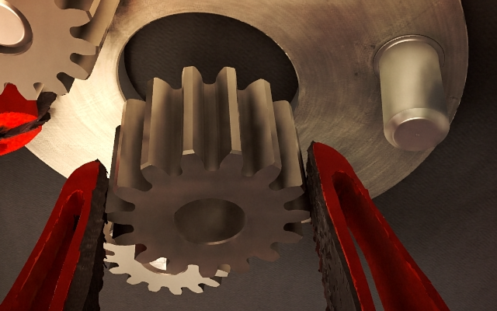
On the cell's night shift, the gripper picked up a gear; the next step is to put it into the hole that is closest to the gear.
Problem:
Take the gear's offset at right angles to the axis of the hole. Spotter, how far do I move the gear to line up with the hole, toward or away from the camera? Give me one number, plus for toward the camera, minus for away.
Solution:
-10.2 mm
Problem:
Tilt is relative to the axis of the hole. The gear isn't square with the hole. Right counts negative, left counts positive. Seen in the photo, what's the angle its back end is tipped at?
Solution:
-9°
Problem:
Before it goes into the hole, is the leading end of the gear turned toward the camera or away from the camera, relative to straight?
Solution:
away
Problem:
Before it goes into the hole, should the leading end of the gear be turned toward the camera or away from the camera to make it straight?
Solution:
toward
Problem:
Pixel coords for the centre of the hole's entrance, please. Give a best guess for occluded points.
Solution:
(207, 89)
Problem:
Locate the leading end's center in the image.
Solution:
(207, 136)
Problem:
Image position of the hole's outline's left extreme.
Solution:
(117, 70)
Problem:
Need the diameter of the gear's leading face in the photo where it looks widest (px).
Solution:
180 px
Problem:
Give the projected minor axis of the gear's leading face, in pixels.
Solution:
129 px
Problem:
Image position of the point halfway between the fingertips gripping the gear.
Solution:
(207, 154)
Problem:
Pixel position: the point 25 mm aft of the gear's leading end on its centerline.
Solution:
(209, 220)
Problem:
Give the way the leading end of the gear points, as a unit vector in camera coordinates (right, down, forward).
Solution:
[-0.07, -0.72, 0.69]
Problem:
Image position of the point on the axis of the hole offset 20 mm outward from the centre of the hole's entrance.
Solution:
(196, 142)
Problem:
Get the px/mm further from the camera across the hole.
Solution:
2.6
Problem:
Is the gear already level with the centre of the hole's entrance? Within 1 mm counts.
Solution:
no
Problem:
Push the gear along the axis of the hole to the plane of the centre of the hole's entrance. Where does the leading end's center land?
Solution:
(221, 63)
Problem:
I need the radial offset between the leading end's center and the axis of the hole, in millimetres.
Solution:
10.4 mm
